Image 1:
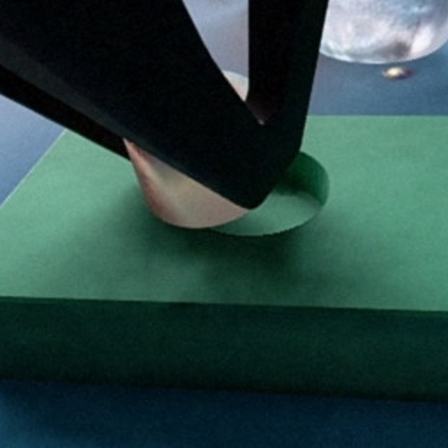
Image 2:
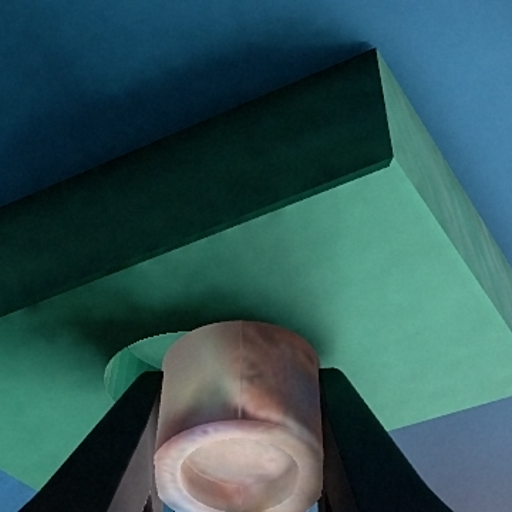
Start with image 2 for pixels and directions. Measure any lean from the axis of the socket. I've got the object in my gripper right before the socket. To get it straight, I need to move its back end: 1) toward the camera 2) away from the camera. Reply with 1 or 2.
2

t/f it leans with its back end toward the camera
true

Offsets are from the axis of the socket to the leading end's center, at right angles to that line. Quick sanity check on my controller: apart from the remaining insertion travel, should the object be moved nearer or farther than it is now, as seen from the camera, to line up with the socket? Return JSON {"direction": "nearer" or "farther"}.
{"direction": "farther"}

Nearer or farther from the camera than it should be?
nearer

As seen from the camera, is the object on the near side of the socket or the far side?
near

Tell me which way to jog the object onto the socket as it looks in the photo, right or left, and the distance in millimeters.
Left, 5.6 millimeters
